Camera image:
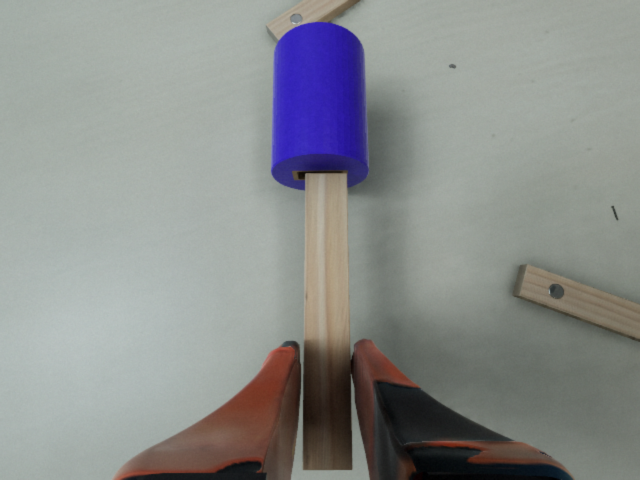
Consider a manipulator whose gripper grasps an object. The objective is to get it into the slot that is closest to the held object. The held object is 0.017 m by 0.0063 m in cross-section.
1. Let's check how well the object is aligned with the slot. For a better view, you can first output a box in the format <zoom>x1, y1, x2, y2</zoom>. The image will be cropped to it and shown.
<zoom>240, 130, 440, 330</zoom>
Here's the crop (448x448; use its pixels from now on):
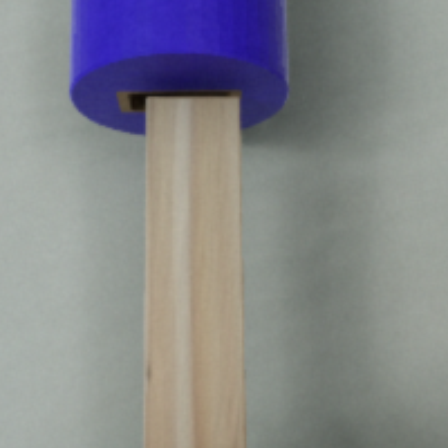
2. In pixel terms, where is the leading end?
(193, 102)
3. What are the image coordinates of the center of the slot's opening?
(179, 101)
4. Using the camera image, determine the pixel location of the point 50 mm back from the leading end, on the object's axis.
(194, 376)
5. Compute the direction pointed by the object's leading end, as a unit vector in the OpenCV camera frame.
[0.00, -0.98, 0.19]
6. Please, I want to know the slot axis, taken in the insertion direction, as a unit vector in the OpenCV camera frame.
[-0.01, -0.98, 0.18]
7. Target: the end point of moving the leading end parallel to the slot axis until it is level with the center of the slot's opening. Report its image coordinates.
(192, 88)
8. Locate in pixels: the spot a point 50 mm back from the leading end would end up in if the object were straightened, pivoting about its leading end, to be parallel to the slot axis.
(196, 376)
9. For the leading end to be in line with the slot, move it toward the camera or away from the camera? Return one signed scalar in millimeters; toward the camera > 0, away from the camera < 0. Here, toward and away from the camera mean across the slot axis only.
-6.4
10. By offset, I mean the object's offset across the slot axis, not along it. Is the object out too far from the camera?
No
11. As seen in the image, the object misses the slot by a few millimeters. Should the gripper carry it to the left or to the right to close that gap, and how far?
To the left, 2.6 mm
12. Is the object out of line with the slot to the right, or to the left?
right
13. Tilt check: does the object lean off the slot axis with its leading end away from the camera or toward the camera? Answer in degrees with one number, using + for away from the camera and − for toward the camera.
0.8
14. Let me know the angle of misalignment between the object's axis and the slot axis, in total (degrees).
0.9 degrees
